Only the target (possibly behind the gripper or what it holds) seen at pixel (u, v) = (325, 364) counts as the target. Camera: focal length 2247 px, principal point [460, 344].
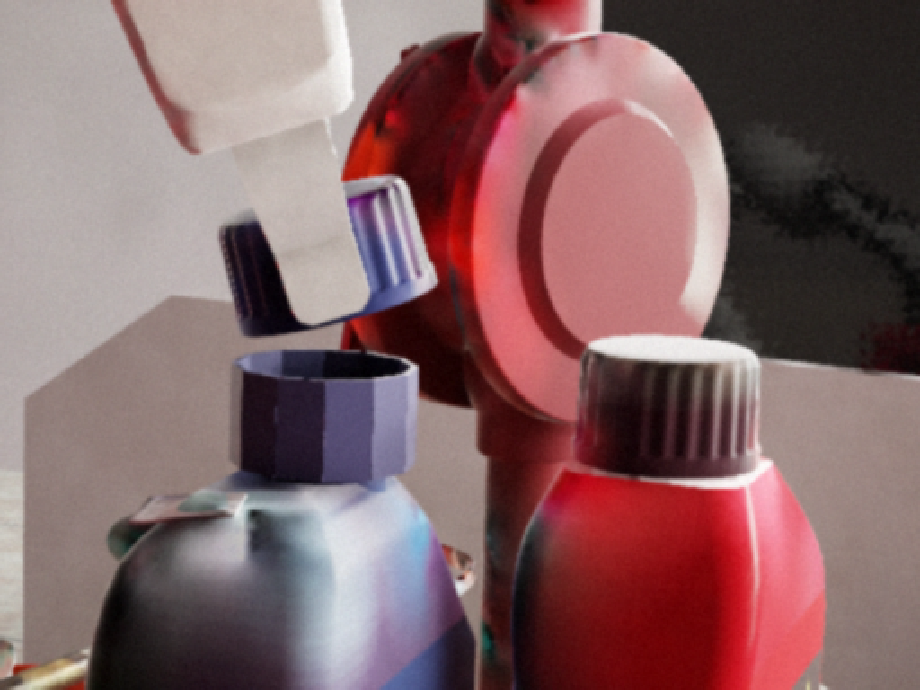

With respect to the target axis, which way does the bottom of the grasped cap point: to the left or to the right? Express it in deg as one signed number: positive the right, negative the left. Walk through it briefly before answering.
Bottom at [338, 306]
10 mm back along its center line: [327, 266]
If it were straight, that would be at [339, 264]
The difference has a component of 11.8 px to the left
At about 4.23 px/mm, that's 11.8 / 4.23 = 2.8 mm
Its back end leans asin(2.8 / 10) = 16° that way, so its bottom points to the right
So: +16

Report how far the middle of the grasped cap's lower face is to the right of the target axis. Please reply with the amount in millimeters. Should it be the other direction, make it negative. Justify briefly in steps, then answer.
Bottom at [338, 306], target at [325, 364]
Gap along the axis ≈ 10.2 mm
Pushed straight on, it lands at [337, 348]
Its miss has a component of 11.7 px to the right
Scale that way ≈ 4.29 px/mm
Offset = 11.7 / 4.29 = 2.7 mm
So: +2.7
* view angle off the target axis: 80°
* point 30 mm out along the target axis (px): [328, 233]
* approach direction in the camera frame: [-0.04, 0.99, 0.16]
